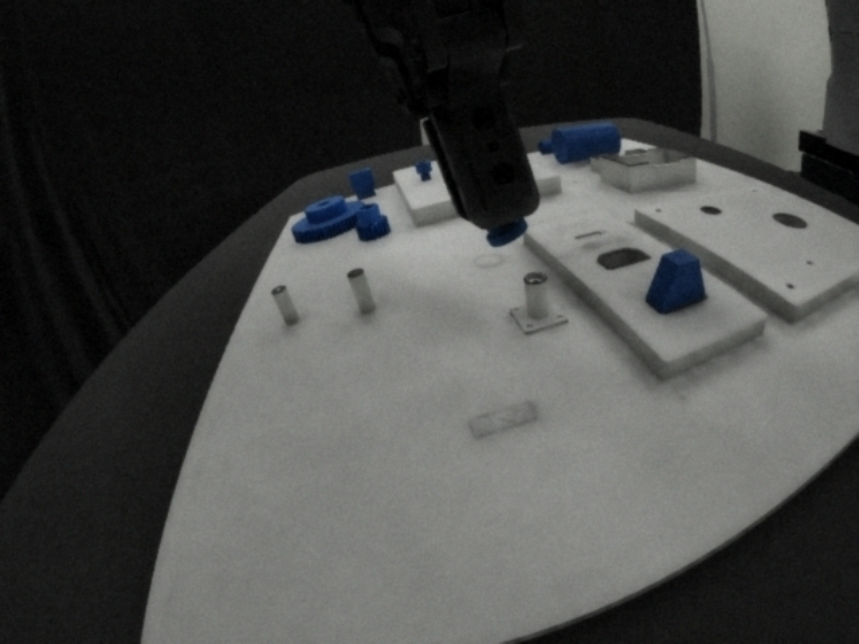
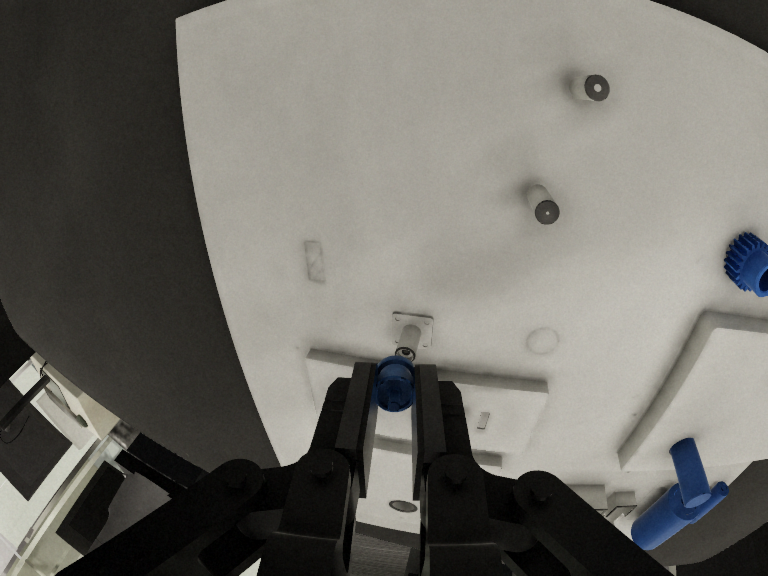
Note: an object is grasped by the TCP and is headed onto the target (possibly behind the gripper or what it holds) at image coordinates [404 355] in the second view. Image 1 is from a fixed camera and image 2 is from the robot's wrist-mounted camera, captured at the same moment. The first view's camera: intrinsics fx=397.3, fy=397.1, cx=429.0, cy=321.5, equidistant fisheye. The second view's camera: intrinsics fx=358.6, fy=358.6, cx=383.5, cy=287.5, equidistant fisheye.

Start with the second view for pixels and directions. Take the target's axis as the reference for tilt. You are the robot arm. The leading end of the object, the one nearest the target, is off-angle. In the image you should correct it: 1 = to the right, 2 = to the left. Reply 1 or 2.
1
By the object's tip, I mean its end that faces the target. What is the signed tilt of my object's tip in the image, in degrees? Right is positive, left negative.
-6°
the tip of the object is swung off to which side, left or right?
left
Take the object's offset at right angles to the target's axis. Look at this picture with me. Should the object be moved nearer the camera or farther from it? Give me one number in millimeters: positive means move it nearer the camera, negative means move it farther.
-7 mm
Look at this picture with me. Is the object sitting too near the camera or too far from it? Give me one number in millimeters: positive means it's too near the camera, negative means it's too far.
+7 mm
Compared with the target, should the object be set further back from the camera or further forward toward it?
Further back
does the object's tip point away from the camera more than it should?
yes
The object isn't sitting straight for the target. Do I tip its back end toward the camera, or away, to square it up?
Away
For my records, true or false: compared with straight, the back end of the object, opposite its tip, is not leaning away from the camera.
True
